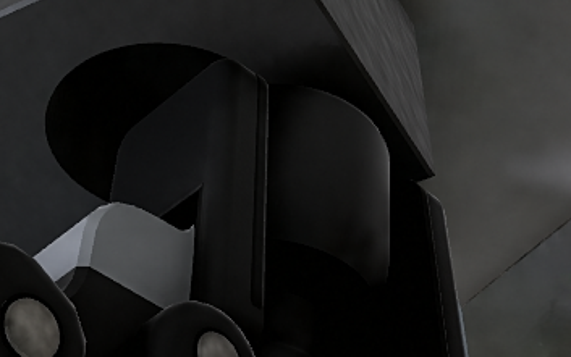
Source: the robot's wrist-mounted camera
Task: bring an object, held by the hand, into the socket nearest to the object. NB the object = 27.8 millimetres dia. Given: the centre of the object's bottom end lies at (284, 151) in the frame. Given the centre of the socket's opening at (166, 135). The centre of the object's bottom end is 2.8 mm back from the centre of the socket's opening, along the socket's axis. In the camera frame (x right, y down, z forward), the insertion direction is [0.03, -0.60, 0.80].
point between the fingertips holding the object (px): (282, 165)
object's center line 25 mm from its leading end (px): (267, 321)
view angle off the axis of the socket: 45.7°
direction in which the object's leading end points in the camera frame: [0.10, -0.65, 0.75]
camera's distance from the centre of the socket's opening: 14.8 cm
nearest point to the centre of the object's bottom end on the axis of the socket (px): (164, 150)
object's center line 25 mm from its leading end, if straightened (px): (283, 312)
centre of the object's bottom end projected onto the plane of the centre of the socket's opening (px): (284, 135)
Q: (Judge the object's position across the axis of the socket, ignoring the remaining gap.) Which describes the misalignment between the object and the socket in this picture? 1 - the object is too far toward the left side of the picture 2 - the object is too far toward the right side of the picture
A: 2
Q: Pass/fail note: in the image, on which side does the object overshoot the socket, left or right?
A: Right
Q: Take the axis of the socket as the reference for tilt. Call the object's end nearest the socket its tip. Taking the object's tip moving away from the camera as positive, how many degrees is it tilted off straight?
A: -4.7°
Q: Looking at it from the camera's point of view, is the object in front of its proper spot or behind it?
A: front
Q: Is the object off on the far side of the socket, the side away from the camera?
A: No
